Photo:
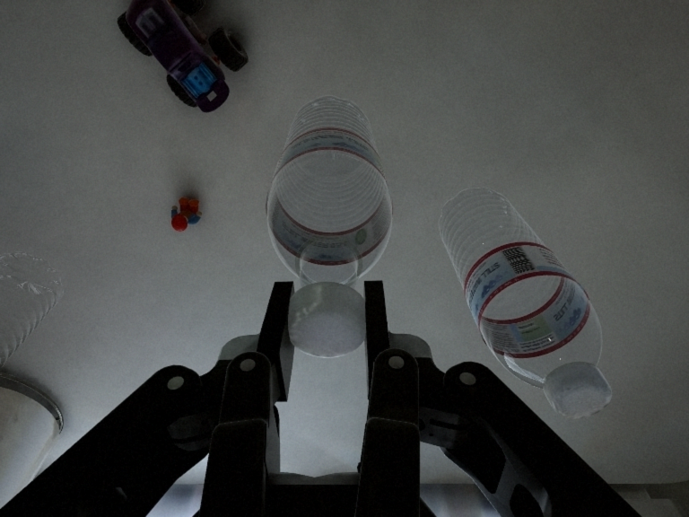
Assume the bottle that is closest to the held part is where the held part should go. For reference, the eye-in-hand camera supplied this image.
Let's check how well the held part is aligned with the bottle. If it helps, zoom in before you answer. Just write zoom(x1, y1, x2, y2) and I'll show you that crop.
zoom(270, 240, 400, 370)
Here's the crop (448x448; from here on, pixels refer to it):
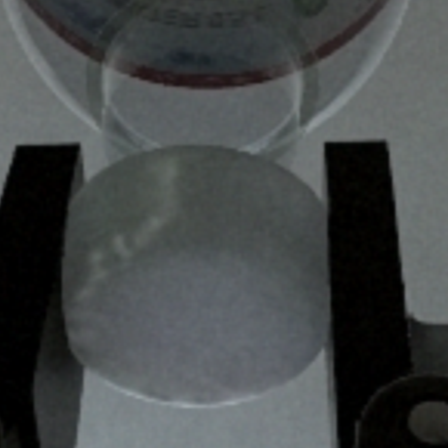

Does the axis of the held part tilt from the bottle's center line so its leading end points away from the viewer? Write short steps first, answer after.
Leading end at (198, 241)
10 mm back along its center line: (194, 314)
If it were straight, that would be at (195, 305)
The difference has a component of 9.8 px away from the viewer
At about 7.66 px/mm, that's 9.8 / 7.66 = 1.3 mm
Its back end leans asin(1.3 / 10) = 7° that way, so its leading end points toward the viewer
Final answer: no

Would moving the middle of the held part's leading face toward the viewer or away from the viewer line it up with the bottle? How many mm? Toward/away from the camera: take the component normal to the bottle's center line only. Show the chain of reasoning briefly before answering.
Leading end at (198, 241), bottle at (200, 136)
Gap along the axis ≈ 15.4 mm
Pushed straight on, it lands at (201, 155)
Its miss has a component of 18.7 px away from the viewer
Scale that way ≈ 7.23 px/mm
Offset = 18.7 / 7.23 = 2.6 mm
Final answer: 2.6 mm toward
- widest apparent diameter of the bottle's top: 199 px
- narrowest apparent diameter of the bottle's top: 162 px
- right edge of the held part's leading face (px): (333, 246)
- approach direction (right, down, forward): [-0.01, -0.53, 0.85]
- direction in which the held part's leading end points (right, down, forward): [0.00, -0.64, 0.77]
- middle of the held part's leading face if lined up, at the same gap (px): (196, 221)
